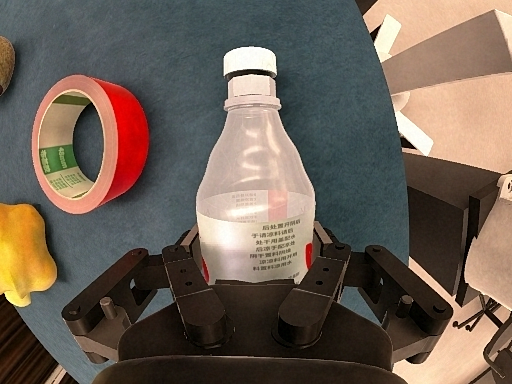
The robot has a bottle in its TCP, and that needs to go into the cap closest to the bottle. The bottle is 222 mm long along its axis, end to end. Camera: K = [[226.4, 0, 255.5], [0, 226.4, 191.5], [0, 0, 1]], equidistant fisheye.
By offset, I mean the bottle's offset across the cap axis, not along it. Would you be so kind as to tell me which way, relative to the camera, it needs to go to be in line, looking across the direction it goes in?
Away from the camera
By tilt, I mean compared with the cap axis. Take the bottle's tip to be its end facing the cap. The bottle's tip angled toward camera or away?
away
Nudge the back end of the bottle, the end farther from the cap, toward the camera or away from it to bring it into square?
Away from it
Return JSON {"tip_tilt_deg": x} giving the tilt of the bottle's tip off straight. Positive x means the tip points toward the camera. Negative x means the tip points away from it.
{"tip_tilt_deg": -2.4}
